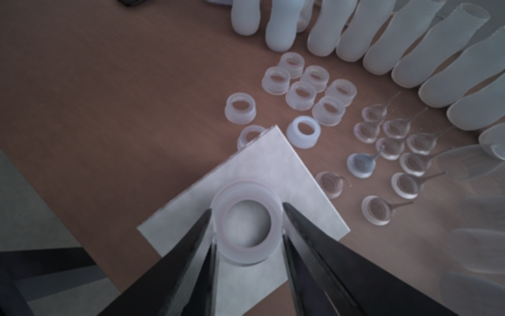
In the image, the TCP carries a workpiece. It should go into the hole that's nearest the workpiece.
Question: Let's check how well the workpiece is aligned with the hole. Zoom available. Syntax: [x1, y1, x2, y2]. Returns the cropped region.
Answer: [140, 126, 330, 316]
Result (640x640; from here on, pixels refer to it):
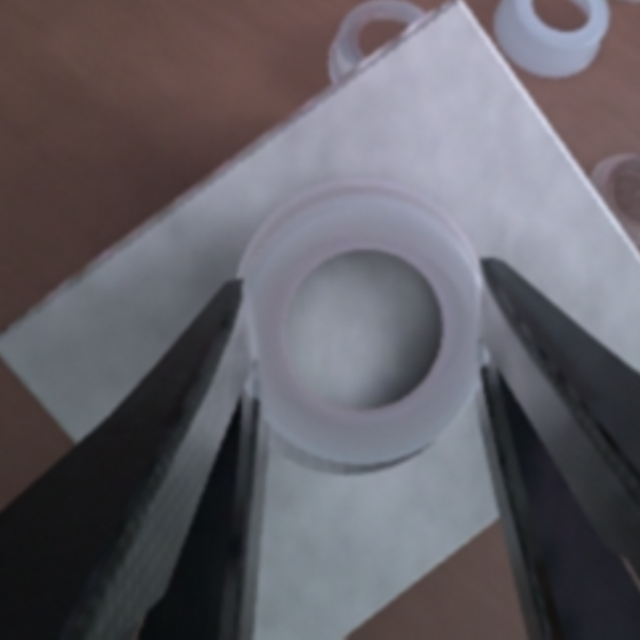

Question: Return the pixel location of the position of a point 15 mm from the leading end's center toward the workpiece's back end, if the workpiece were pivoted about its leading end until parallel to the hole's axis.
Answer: (366, 339)

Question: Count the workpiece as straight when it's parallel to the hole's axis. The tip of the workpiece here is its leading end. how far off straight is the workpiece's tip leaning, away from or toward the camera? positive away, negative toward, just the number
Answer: +8°

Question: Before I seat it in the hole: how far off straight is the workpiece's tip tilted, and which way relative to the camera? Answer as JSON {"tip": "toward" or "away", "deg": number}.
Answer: {"tip": "away", "deg": 8}

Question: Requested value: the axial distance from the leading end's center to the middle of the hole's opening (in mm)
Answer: 5 mm

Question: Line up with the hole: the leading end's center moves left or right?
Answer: Left

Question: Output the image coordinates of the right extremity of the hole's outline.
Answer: (475, 337)

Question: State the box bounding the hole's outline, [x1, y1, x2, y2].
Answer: [228, 235, 476, 474]

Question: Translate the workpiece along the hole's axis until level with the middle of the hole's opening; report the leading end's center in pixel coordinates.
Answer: (359, 291)

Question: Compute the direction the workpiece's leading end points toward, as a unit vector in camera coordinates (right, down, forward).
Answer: [-0.06, 0.08, 0.99]

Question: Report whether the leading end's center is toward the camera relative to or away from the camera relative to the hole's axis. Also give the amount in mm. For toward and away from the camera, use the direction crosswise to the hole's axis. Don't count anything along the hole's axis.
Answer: Toward, 12 mm

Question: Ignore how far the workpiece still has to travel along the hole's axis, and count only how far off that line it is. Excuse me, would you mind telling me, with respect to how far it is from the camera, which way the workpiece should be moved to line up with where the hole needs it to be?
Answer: Farther from the camera

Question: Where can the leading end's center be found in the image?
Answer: (360, 301)

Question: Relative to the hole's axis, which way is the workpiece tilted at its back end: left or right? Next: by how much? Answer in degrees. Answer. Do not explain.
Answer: 0 deg

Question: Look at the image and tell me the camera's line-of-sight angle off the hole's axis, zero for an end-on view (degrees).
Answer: 27 deg
